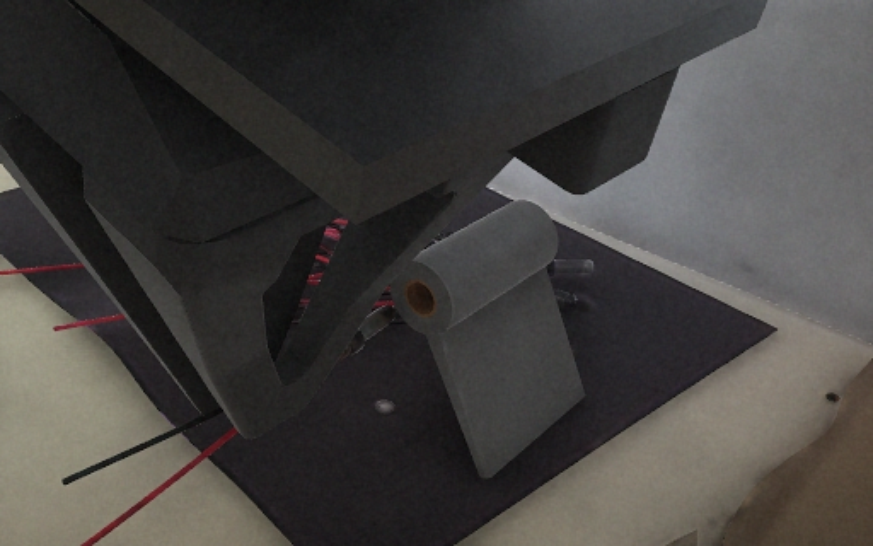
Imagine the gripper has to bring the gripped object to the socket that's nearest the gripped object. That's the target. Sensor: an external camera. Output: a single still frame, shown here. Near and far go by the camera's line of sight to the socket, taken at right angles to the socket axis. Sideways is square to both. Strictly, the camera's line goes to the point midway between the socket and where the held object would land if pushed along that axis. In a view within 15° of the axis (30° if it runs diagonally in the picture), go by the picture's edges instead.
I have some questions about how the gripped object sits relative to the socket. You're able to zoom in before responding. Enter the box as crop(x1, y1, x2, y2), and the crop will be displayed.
crop(310, 250, 490, 430)
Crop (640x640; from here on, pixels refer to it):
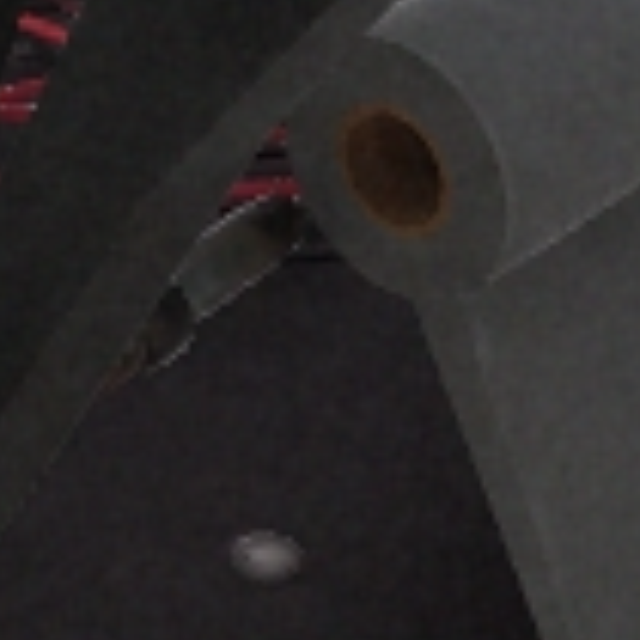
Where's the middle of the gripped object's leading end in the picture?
(291, 213)
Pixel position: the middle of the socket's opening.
(393, 170)
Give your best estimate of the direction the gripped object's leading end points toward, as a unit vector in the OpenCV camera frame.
[0.63, -0.44, 0.64]
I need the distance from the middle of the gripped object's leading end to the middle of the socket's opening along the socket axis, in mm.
0.4
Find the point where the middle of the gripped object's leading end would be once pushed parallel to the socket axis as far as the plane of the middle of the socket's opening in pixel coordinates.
(296, 210)
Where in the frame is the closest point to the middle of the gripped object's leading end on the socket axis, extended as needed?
(388, 173)
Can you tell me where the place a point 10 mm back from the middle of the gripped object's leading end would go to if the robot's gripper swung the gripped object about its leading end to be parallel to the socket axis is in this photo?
(176, 281)
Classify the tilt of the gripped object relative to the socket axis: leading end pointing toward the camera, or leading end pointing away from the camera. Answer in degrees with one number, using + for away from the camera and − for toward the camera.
-3.9
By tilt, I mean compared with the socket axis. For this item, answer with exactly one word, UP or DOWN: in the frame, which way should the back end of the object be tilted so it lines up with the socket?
UP
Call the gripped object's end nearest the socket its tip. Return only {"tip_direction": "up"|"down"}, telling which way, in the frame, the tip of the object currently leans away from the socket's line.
{"tip_direction": "up"}
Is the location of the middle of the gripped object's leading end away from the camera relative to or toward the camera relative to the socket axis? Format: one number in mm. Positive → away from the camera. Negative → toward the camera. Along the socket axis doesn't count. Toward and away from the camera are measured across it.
9.3
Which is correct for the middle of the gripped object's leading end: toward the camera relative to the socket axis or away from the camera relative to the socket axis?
Away
